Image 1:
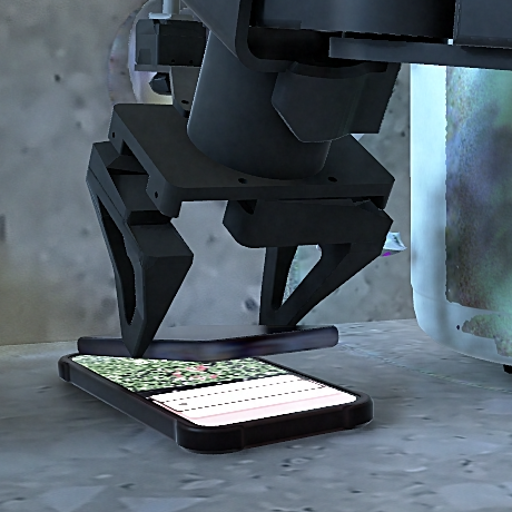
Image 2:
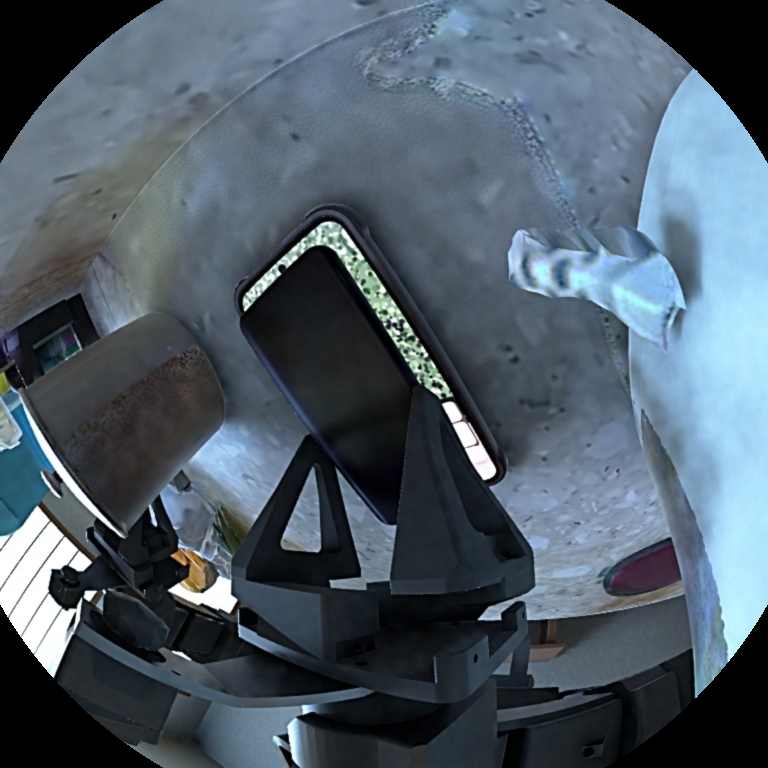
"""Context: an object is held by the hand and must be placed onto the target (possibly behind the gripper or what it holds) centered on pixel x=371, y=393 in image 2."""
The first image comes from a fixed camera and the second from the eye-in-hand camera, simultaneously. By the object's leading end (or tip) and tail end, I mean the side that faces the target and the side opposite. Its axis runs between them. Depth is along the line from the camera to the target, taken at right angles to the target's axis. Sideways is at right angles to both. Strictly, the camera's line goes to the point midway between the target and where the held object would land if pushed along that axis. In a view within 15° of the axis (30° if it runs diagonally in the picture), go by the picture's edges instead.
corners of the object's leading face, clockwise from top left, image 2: (245, 317), (328, 238), (488, 496), (388, 517)
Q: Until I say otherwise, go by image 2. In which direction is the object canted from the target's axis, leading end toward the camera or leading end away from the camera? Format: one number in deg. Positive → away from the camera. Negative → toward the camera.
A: 4.4
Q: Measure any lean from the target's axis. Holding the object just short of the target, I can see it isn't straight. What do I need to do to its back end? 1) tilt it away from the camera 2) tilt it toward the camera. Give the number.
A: 1
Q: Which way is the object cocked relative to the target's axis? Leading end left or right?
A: right
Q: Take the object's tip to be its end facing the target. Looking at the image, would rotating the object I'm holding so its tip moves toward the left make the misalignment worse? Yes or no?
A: No
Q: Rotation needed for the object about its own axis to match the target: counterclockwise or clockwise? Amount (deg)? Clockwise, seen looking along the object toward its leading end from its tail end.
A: clockwise, 1.5 degrees
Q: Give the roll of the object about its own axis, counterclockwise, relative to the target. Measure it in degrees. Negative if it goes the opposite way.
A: 1.5
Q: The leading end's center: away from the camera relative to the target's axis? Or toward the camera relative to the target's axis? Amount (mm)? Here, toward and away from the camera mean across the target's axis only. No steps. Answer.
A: away, 1 mm
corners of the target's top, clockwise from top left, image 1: (49, 356), (201, 338), (385, 398), (199, 430)
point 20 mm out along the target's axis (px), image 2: (357, 418)
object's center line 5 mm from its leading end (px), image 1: (198, 340)
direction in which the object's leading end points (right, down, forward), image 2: [0.34, -0.42, 0.84]
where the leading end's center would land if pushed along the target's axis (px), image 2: (370, 393)
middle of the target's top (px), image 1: (200, 375)
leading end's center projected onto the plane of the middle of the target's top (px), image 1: (199, 375)
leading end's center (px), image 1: (199, 351)
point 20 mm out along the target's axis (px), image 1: (199, 331)
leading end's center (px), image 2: (363, 407)
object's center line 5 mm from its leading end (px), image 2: (359, 412)
